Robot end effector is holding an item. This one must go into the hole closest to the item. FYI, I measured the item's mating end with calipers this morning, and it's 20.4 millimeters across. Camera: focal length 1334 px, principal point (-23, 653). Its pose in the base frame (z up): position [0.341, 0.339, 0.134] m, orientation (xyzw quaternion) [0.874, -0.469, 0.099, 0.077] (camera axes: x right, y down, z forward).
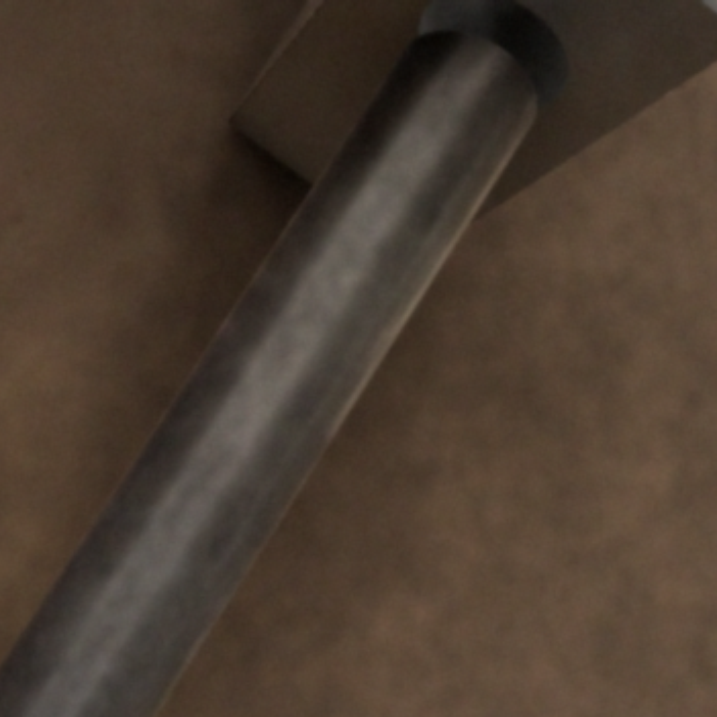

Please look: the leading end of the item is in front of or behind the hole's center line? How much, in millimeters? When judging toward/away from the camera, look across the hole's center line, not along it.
behind, 3.7 mm
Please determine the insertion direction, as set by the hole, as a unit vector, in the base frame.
[1.00, 0.00, 0.00]
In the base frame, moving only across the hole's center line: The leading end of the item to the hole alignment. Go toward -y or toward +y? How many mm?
+y, 0.8 mm
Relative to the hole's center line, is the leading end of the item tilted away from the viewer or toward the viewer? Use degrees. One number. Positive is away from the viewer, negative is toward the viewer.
1.3
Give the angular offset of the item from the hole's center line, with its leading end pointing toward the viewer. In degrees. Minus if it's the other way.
-1.3
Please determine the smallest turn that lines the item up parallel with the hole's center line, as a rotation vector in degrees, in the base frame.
[0, -1, 1]
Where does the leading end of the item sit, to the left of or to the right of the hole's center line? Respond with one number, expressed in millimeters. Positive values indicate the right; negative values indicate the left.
-0.3
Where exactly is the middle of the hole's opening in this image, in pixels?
(492, 52)
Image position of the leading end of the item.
(468, 85)
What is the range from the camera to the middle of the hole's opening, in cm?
20.8 cm
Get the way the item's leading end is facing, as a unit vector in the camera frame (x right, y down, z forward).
[0.55, -0.83, 0.12]
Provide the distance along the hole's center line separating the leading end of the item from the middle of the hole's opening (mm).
3.2 mm
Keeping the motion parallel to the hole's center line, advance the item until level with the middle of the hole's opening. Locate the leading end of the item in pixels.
(480, 66)
